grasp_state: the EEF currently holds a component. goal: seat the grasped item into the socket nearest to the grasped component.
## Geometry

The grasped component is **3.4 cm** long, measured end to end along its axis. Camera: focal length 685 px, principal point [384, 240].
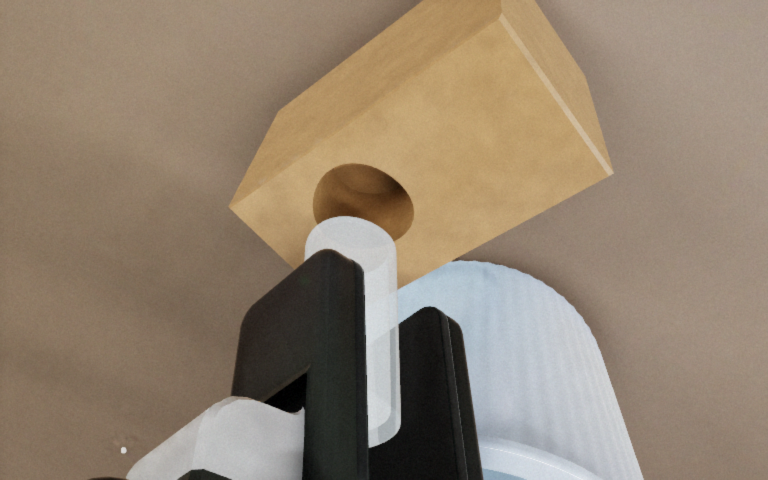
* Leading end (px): [349, 250]
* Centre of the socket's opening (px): [361, 208]
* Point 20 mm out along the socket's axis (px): [342, 284]
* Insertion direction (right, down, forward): [0.11, -0.60, 0.79]
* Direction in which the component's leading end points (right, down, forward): [-0.03, -0.69, 0.72]
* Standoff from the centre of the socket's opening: 3.6 mm
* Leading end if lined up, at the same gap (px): [358, 220]
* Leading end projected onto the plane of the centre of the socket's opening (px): [352, 237]

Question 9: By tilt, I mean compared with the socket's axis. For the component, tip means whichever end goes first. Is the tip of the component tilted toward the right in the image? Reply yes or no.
no

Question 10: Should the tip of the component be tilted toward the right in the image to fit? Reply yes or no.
yes

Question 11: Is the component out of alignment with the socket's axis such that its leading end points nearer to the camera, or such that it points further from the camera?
Nearer

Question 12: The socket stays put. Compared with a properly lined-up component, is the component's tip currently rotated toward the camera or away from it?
The tip is rotated 5° toward the camera.

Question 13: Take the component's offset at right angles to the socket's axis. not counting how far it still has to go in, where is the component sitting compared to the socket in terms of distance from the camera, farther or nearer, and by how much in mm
farther, 6.6 mm

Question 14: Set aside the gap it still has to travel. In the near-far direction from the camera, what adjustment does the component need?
Move it nearer the camera.
